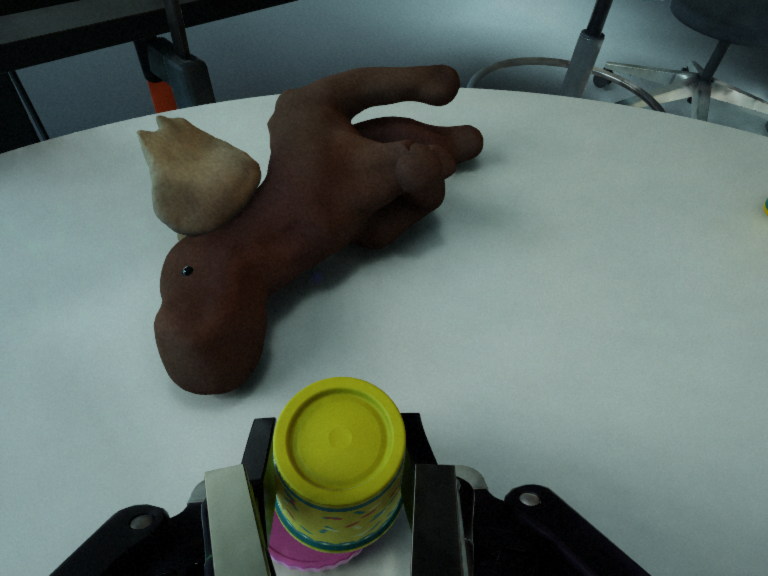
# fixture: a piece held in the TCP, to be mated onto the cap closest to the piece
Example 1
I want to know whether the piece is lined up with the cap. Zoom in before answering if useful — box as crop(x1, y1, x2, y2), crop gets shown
crop(180, 256, 500, 576)
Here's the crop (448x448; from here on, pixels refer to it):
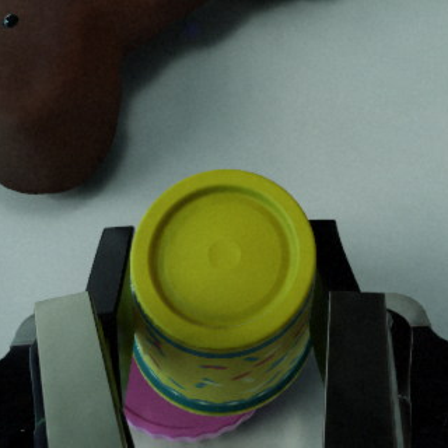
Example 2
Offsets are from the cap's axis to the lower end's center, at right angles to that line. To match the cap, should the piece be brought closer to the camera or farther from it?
Farther
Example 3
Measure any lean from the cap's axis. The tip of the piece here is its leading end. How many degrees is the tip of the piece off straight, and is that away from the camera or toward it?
6.6°, away from the camera
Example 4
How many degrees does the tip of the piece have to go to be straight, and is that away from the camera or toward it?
6.6°, toward the camera
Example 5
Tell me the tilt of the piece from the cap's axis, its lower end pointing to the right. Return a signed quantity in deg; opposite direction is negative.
0.7
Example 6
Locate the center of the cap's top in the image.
(190, 331)
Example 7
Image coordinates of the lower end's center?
(223, 314)
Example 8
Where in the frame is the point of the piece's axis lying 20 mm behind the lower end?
(224, 291)
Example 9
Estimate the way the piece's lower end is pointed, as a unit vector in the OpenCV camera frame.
[-0.07, 0.56, 0.82]
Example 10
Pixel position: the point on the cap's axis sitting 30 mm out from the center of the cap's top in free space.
(187, 285)
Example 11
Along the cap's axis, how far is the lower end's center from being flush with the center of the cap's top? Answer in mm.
16.7 mm
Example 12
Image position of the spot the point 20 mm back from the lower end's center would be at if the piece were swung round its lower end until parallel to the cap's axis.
(224, 281)
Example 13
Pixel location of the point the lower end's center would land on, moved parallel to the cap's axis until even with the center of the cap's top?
(223, 338)
